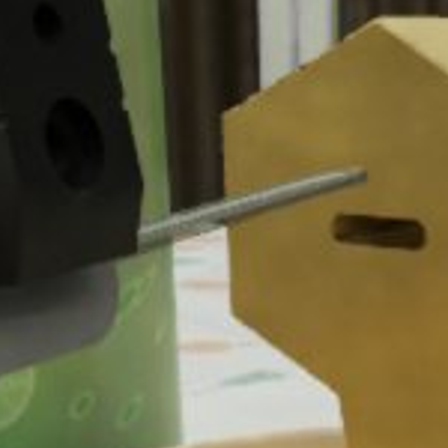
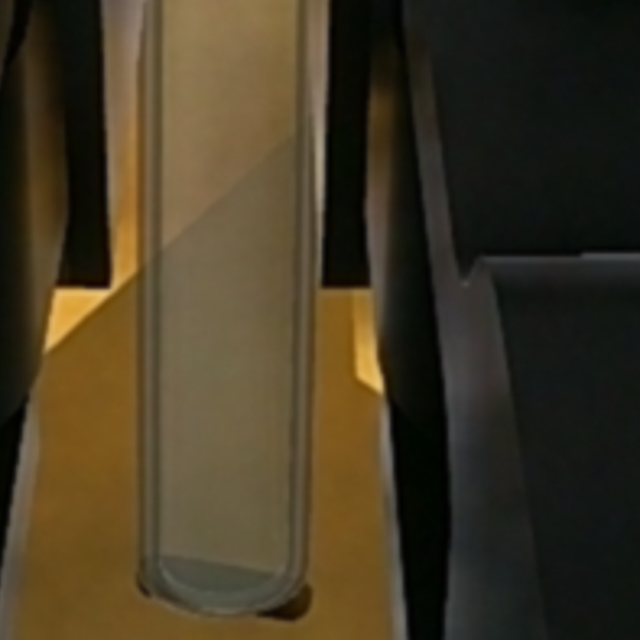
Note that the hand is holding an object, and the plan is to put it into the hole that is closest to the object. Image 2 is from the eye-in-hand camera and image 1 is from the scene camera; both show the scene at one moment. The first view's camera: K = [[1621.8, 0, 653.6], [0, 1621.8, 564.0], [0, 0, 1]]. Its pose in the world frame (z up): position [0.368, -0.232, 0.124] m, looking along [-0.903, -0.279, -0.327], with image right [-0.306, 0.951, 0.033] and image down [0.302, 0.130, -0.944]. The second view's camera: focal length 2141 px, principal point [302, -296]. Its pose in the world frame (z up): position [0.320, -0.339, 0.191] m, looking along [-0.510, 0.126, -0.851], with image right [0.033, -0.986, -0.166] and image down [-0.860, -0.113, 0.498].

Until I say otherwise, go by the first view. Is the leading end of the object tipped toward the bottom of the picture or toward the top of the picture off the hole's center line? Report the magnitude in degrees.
4.2 degrees up
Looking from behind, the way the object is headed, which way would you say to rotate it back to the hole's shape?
Clockwise.
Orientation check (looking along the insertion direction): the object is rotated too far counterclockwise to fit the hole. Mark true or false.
True
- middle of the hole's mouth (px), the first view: [378, 231]
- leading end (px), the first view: [340, 177]
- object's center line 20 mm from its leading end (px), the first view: [251, 208]
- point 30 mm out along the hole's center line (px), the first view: [242, 266]
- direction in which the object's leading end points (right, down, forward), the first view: [0.29, -0.37, 0.88]
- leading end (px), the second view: [223, 613]
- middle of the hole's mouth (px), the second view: [223, 586]
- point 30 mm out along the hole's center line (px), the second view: [230, 268]
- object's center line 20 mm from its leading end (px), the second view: [225, 378]
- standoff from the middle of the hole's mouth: 6.5 mm
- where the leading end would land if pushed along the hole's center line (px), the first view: [367, 172]
